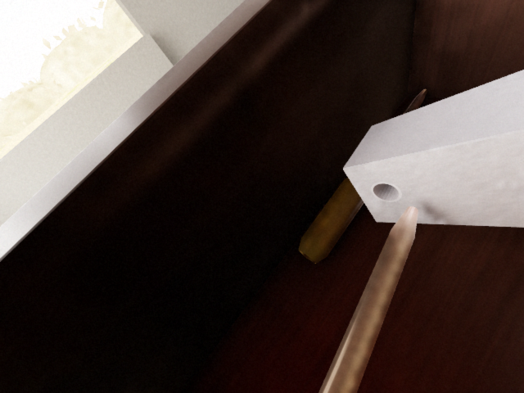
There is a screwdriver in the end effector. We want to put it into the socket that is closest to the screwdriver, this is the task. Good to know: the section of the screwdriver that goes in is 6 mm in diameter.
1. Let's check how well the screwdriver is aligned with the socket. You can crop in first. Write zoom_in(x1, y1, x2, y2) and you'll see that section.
zoom_in(350, 160, 500, 310)
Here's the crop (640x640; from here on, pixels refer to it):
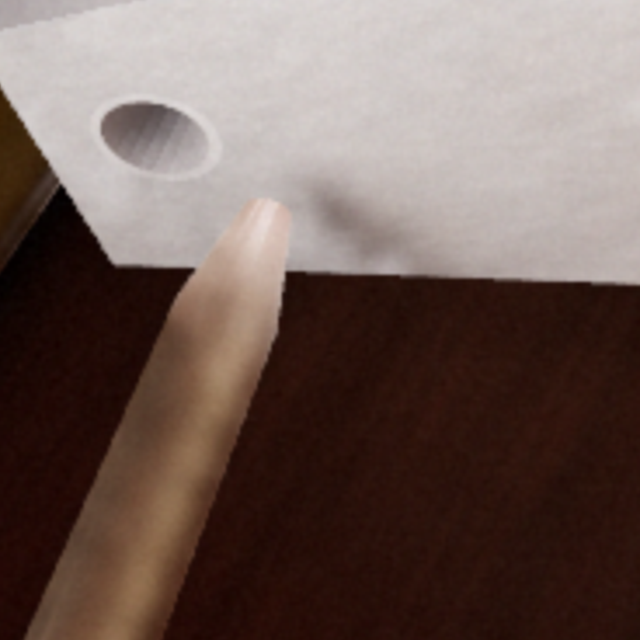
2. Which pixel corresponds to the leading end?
(266, 212)
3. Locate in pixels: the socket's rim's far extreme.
(141, 169)
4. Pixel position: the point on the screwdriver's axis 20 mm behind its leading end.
(174, 436)
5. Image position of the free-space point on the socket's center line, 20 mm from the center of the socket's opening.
(59, 326)
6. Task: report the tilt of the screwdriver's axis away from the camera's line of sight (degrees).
50
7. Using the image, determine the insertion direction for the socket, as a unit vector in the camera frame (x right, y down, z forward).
[0.59, -0.69, 0.42]
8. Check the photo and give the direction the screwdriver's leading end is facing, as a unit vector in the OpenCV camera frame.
[0.59, -0.69, 0.41]
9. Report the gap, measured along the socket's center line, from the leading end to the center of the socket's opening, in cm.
0.46
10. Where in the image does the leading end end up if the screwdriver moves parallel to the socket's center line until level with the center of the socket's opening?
(283, 169)
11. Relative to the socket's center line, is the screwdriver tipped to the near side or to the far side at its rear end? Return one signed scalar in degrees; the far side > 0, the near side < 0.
1
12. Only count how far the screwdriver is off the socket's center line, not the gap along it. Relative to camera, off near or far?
Near
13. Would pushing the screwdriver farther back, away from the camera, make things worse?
No
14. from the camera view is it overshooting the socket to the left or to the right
to the right
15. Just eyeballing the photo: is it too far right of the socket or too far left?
It's too far right.
